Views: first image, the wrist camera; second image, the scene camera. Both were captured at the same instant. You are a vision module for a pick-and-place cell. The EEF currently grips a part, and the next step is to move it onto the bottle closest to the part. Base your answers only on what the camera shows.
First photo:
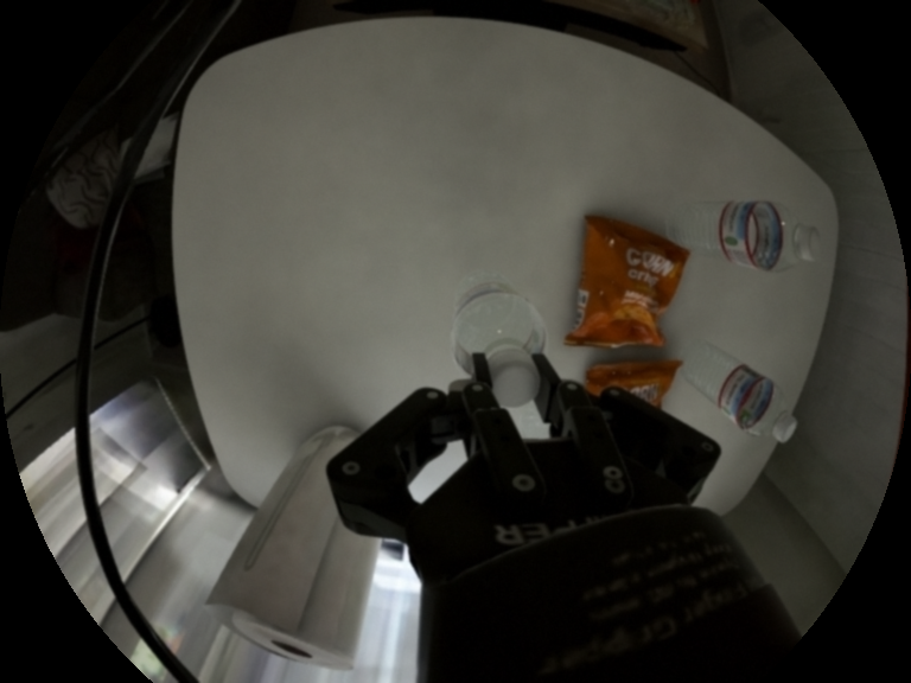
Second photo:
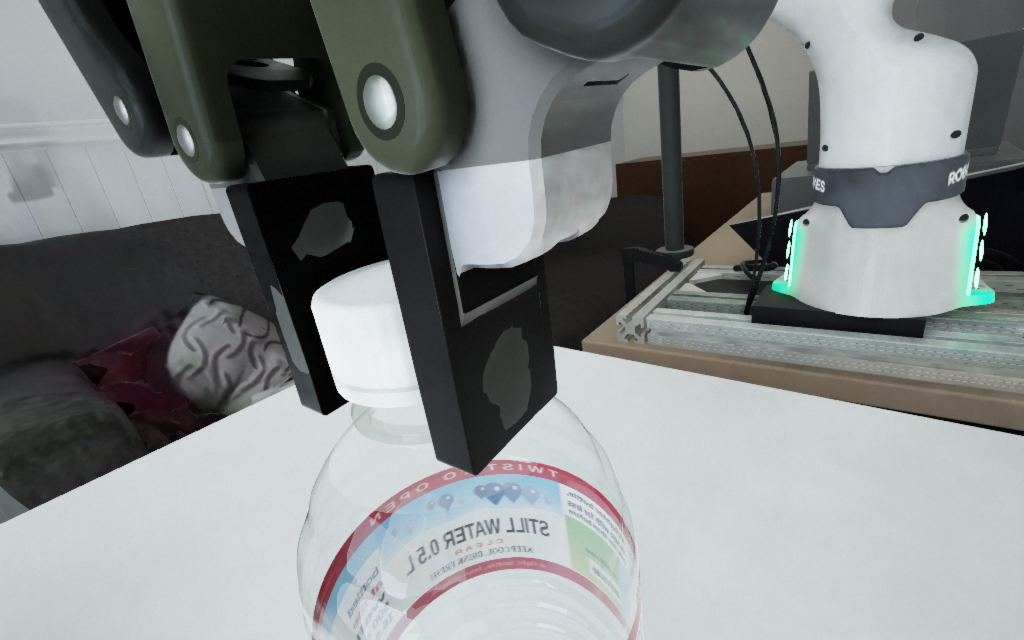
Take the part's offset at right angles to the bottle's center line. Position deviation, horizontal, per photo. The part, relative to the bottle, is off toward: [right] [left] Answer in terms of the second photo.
Left
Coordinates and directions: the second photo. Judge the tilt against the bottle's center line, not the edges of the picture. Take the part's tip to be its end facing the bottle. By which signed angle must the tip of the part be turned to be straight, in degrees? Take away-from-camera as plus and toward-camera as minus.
-2°
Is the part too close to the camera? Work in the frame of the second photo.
Yes.
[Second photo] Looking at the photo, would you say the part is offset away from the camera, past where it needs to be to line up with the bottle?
No
